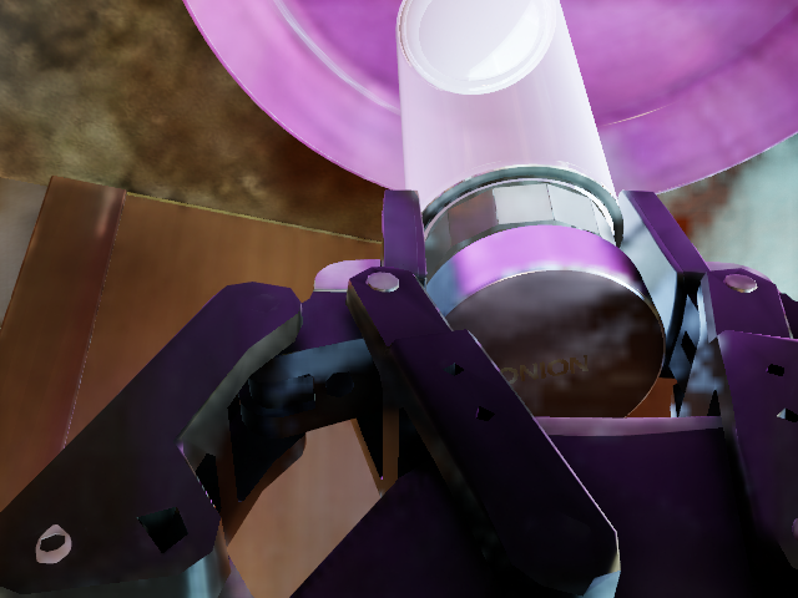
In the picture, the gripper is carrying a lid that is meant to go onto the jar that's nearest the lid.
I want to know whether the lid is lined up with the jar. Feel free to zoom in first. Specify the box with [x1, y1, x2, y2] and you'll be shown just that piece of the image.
[410, 170, 750, 510]
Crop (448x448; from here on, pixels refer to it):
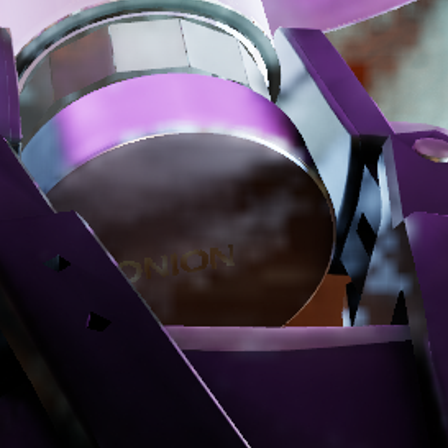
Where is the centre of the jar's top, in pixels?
x=148, y=154
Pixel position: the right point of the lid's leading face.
x=311, y=172
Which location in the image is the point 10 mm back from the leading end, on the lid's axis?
x=169, y=249
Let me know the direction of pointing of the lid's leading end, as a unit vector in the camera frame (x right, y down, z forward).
[-0.03, -0.61, 0.79]
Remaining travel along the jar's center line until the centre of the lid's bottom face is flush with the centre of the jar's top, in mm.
9.1 mm
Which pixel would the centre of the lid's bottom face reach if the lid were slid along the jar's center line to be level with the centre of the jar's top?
x=148, y=152
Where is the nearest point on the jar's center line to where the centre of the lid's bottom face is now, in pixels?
x=156, y=203
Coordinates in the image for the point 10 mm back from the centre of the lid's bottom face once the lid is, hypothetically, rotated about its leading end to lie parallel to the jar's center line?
x=167, y=262
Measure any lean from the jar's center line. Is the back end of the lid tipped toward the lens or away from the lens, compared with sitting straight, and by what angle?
Toward the lens, 14.4°
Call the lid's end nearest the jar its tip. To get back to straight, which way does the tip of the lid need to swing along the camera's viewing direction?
Toward the camera
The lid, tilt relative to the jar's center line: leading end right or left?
Left
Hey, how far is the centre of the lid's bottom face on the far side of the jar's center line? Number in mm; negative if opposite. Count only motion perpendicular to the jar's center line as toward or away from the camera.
-0.3
